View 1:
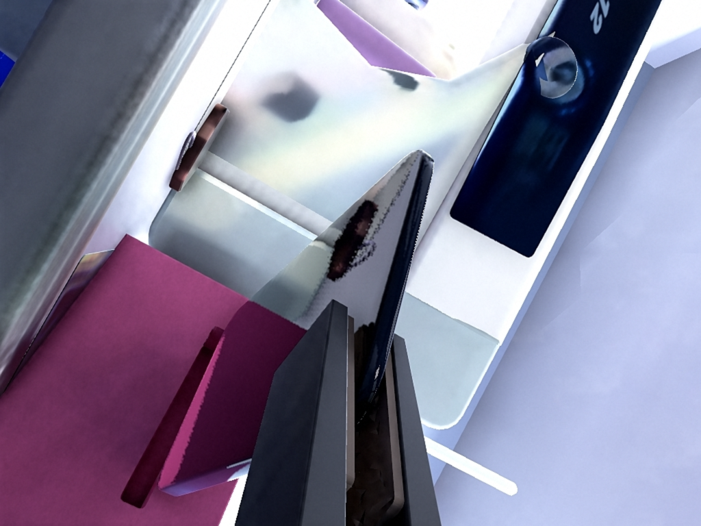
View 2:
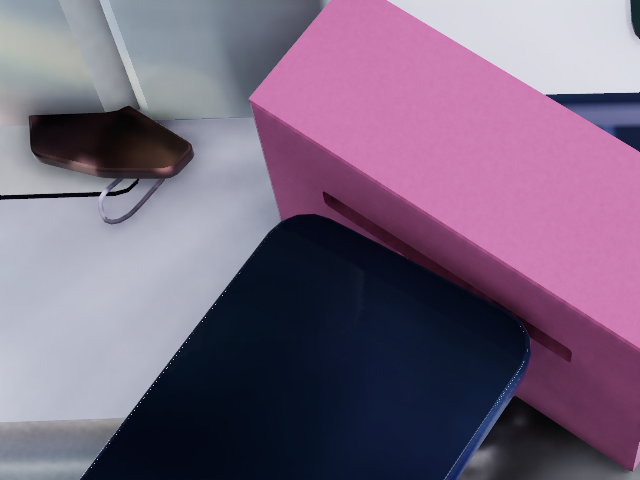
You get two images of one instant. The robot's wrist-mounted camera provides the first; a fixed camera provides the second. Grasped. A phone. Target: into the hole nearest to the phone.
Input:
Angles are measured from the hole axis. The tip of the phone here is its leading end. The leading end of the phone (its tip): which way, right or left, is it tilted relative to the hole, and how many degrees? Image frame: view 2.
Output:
Left, 2°

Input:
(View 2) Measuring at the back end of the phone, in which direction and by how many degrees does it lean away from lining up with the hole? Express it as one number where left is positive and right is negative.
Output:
-2°

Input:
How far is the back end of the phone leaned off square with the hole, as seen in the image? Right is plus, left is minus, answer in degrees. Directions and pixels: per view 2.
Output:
2°

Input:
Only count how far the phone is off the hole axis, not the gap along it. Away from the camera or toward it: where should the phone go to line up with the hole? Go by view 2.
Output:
Away from it

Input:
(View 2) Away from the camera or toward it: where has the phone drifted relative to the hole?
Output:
Toward it

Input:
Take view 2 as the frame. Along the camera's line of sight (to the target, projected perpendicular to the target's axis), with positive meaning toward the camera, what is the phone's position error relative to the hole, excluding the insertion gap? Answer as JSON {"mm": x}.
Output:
{"mm": 4.2}

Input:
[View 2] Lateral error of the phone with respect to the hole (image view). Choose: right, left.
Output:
Left

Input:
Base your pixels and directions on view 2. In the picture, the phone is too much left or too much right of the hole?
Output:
Too much left

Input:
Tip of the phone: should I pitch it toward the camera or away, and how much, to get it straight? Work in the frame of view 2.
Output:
Toward, 7°

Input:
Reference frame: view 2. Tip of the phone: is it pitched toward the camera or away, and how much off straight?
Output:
Away, 7°

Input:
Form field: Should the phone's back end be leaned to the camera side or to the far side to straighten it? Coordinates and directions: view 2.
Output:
The back end should be leaned 7° to the far side.

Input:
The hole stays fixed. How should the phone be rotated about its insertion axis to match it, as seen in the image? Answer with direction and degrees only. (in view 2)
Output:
clockwise 4 degrees

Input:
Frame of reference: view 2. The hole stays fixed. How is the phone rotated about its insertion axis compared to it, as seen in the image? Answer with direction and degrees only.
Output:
counterclockwise 4 degrees

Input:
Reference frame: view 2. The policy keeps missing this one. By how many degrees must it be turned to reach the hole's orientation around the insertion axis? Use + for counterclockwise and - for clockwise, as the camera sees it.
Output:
-4°
